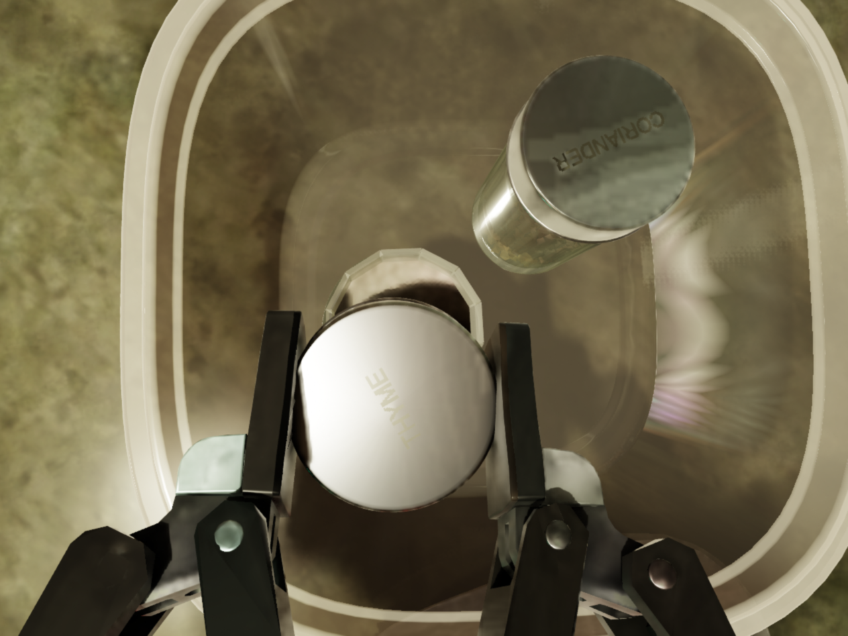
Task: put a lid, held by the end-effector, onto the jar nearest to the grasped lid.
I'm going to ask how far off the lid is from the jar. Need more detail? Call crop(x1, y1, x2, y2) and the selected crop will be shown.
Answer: crop(190, 110, 690, 610)
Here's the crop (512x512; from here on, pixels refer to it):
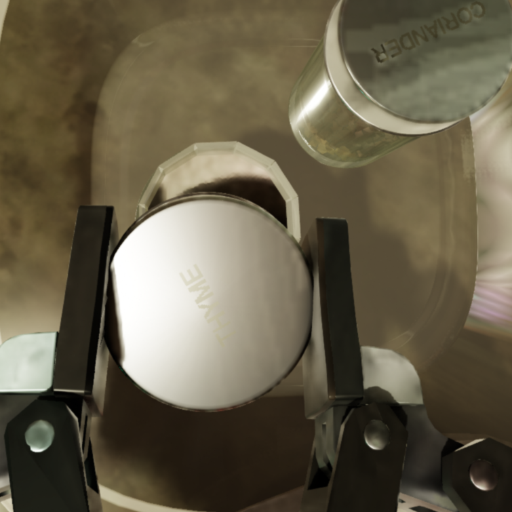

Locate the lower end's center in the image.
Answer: [207, 293]

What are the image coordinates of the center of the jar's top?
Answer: [220, 221]

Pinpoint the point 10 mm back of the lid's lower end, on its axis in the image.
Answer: [208, 301]

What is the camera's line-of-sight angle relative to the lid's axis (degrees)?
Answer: 10

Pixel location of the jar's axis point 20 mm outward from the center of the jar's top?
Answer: [224, 216]

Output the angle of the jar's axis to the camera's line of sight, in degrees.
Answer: 4

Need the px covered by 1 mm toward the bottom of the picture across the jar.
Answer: 4.4

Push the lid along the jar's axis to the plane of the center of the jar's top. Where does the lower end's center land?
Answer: [206, 292]

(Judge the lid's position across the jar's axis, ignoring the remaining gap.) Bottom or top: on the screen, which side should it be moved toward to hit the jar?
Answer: top

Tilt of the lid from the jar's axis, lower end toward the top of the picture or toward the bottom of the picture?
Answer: up

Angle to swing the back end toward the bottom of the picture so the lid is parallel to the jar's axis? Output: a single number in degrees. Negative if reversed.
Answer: -7
